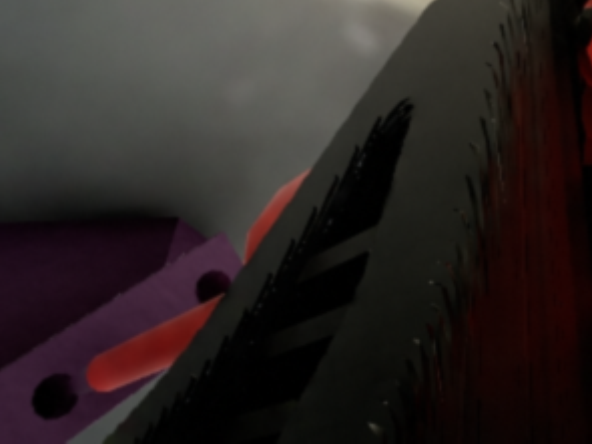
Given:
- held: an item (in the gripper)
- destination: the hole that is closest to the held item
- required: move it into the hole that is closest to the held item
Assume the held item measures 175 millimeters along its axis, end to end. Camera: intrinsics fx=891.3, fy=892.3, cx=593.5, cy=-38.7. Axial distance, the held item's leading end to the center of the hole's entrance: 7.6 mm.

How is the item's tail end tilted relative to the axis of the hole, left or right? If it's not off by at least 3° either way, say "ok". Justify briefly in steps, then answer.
Leading end at [78, 383]
30 mm back along its center line: [141, 355]
If it were straight, that would be at [136, 356]
The difference has a component of 4.6 px right
At about 7.03 px/mm, that's 4.6 / 7.03 = 0.7 mm
Its tail end leans asin(0.7 / 30) = 1° that way, so its leading end points left
So: ok

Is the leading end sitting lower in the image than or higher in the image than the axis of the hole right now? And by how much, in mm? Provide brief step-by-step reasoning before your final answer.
Leading end at [78, 383], hole at [56, 396]
Gap along the axis ≈ 7.6 mm
Pushed straight in, it lands at [66, 389]
Its miss has a component of 7.7 px toward the top of the picture
Scale that way ≈ 6.62 px/mm
Offset = 7.7 / 6.62 = 1.2 mm
So: higher, 1.2 mm
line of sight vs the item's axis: 16°
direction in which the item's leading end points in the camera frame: [-0.67, 0.43, 0.61]
